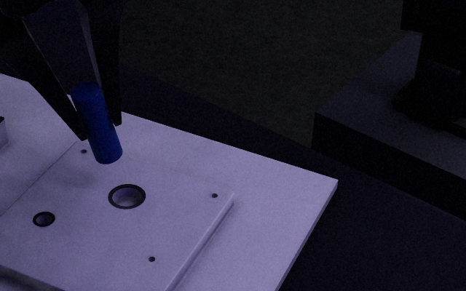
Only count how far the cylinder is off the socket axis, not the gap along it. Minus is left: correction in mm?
8 mm

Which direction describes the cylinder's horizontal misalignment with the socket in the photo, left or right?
Left

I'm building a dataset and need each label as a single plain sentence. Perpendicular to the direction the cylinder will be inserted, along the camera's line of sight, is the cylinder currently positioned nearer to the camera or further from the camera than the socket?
It is positioned further from the camera.

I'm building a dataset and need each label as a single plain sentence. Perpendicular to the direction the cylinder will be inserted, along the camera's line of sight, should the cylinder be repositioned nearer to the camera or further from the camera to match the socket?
It should be repositioned nearer to the camera.

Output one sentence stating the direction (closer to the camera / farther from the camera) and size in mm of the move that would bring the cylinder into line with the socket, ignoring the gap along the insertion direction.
Move it 5 mm closer to the camera.

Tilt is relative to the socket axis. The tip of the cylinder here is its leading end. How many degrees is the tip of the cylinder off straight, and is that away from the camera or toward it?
6°, away from the camera

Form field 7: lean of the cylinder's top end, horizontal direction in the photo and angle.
Left, 11°
